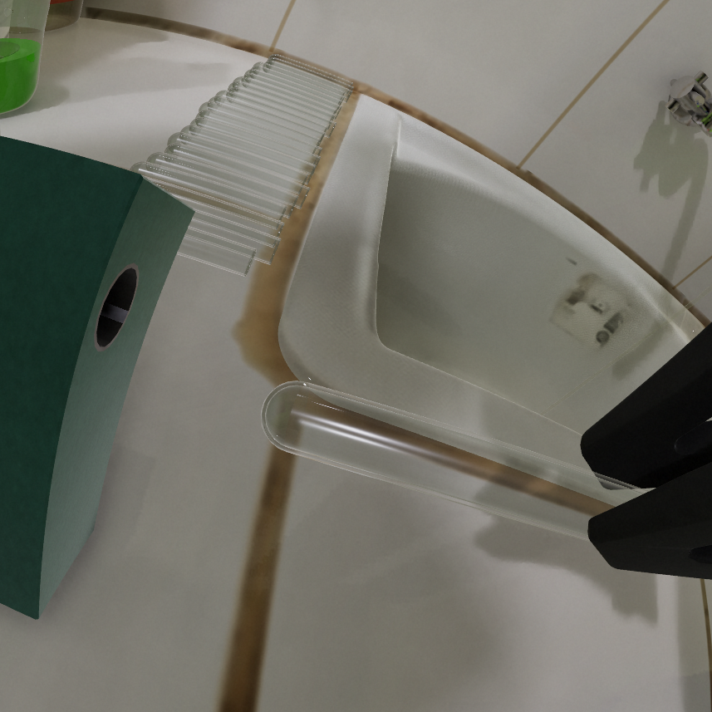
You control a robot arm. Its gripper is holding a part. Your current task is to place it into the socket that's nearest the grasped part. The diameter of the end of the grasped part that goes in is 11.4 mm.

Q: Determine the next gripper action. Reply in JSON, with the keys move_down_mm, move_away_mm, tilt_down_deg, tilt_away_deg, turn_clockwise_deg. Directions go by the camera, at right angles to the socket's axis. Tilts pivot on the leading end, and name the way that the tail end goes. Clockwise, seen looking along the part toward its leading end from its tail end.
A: {"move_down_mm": -6.1, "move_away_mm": 2.0, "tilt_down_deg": 6, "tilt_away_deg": 18, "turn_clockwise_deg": 0}
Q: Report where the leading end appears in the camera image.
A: (263, 407)
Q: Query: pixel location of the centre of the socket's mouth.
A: (117, 307)
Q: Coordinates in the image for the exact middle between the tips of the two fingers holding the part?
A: (596, 503)
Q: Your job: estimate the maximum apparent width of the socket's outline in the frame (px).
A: 85 px
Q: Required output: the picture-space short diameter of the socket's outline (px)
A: 25 px
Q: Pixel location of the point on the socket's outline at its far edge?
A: (127, 313)
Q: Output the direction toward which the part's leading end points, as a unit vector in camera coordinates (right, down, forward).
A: [-0.96, -0.29, 0.01]
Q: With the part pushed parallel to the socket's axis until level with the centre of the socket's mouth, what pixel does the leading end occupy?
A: (99, 341)
